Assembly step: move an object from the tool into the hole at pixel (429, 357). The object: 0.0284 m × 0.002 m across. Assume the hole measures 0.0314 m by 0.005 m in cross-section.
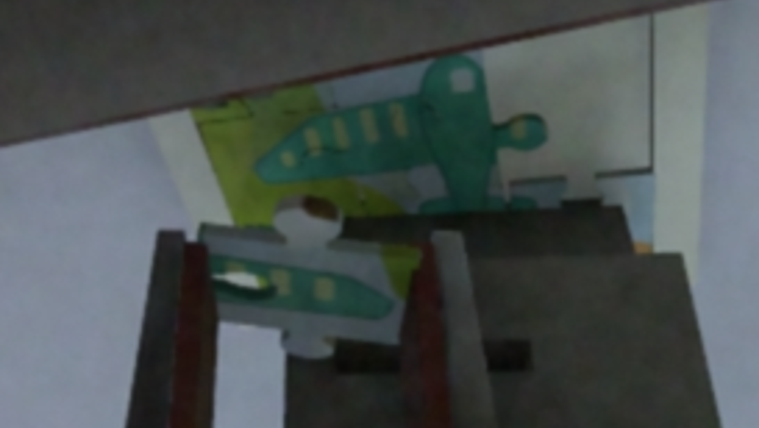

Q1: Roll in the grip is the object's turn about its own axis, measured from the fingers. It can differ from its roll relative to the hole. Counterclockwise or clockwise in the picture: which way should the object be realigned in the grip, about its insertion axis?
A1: counterclockwise

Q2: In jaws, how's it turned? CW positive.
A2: +7°

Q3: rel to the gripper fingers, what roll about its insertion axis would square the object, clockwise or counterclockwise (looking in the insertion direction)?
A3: counterclockwise

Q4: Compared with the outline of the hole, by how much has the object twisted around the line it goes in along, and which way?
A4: Clockwise, 6°.

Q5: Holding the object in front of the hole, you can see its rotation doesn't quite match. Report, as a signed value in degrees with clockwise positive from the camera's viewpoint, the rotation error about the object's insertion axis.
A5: +6 degrees

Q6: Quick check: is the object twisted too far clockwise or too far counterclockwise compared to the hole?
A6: clockwise

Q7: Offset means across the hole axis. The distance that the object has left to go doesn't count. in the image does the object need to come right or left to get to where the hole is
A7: right

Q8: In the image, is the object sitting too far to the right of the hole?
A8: No

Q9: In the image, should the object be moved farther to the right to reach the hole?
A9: Yes

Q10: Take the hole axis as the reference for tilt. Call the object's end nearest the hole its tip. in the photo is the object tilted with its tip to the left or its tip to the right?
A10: left

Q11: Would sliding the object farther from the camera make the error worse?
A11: Yes
